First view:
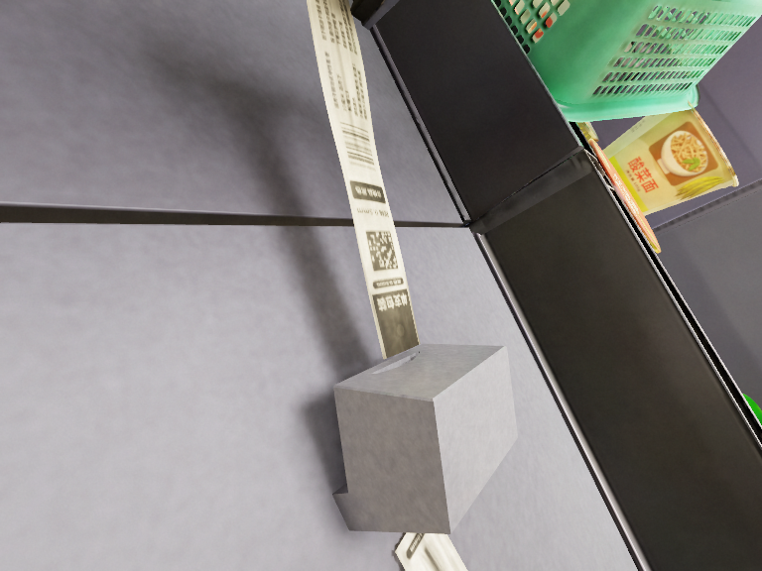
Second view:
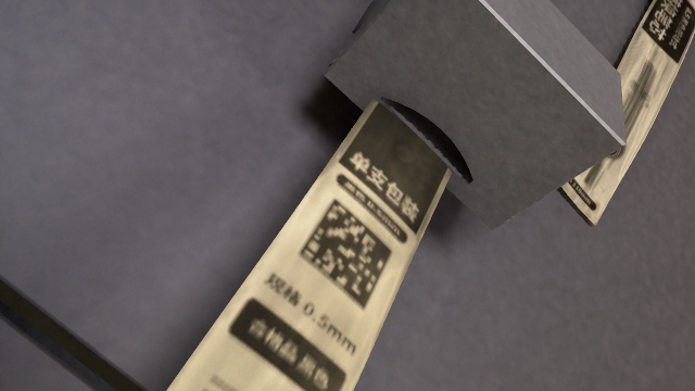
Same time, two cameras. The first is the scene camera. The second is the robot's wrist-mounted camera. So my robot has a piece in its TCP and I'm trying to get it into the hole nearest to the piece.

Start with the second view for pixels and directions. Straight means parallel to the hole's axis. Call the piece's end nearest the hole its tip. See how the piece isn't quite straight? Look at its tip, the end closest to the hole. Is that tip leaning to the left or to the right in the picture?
Right

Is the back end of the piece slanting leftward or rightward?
It slants leftward.

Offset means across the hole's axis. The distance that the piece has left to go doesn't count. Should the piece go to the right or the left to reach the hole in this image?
The right

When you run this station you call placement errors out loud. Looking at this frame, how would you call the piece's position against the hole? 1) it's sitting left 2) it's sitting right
1

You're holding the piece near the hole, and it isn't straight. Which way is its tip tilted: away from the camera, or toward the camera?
toward

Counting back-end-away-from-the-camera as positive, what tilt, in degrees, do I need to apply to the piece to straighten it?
-5 degrees
